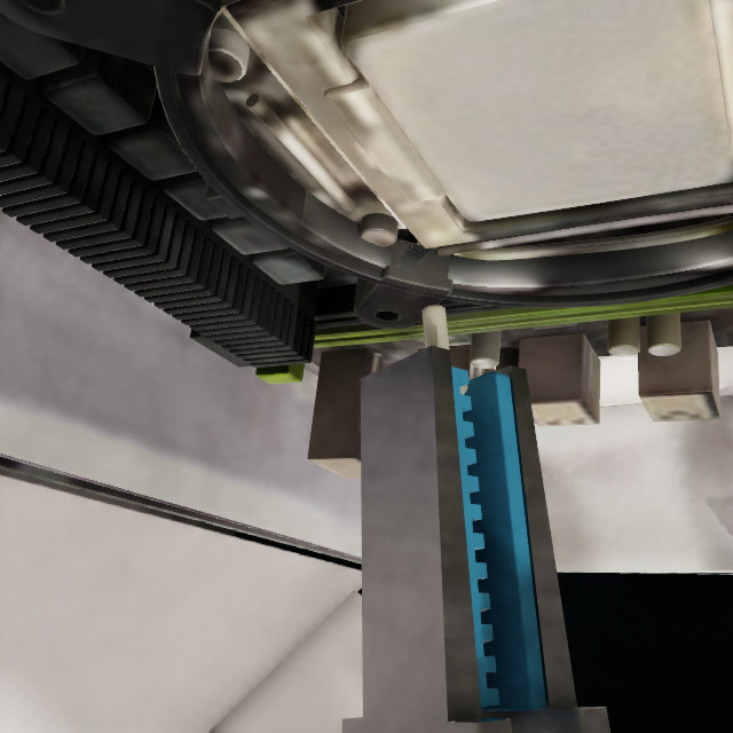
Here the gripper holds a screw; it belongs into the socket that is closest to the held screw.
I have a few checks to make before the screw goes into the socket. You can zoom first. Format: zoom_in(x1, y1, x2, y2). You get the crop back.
zoom_in(330, 190, 530, 390)
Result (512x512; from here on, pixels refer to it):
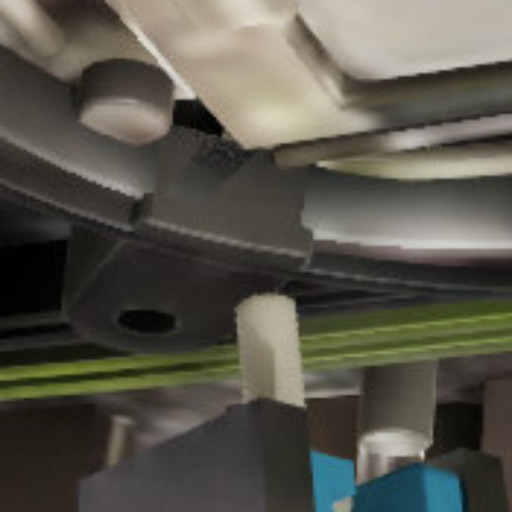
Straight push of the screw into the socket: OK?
Not yet. Swing the screw's back end 9° to the left, pivoting on its leading end. Shift the screw 0.77 cm to the left and 0.94 cm away from the viewer. Then push it straight in.
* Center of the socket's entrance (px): [147, 323]
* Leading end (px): [264, 302]
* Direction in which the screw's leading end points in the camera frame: [-0.06, -0.94, 0.35]
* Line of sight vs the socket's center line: 67°
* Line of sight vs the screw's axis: 66°
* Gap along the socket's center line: 0.19 cm
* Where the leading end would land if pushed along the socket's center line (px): [266, 275]
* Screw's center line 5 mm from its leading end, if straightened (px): [259, 373]
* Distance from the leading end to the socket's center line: 1.21 cm
